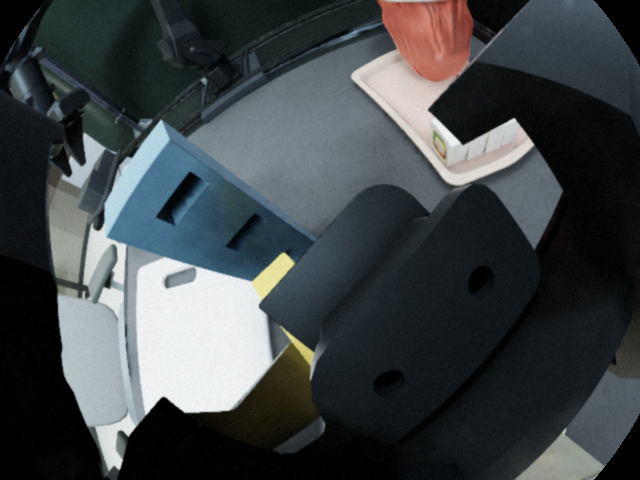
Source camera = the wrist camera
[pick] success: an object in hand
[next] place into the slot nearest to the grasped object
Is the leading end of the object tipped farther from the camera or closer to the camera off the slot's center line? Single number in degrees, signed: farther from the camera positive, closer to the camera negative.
+6

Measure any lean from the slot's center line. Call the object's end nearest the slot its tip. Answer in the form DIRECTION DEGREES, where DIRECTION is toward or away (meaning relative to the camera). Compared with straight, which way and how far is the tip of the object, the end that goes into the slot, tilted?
away 6

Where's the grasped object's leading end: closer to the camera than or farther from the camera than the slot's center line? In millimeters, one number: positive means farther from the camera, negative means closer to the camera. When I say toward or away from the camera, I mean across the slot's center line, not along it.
-0.3

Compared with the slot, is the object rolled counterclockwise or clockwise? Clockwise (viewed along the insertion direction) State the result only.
clockwise

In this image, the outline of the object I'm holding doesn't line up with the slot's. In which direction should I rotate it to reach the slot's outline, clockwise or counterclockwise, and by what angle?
Counterclockwise, 10°.

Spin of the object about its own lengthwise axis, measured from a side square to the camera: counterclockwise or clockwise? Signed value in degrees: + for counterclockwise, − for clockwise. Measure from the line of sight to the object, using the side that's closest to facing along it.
+9
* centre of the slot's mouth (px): (246, 233)
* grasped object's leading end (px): (271, 270)
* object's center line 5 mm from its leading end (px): (275, 276)
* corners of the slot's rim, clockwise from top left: (254, 212), (266, 220), (238, 251), (225, 246)
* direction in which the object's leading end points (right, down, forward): [-0.60, -0.58, 0.55]
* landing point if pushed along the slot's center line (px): (245, 233)
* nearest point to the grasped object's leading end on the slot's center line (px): (272, 270)
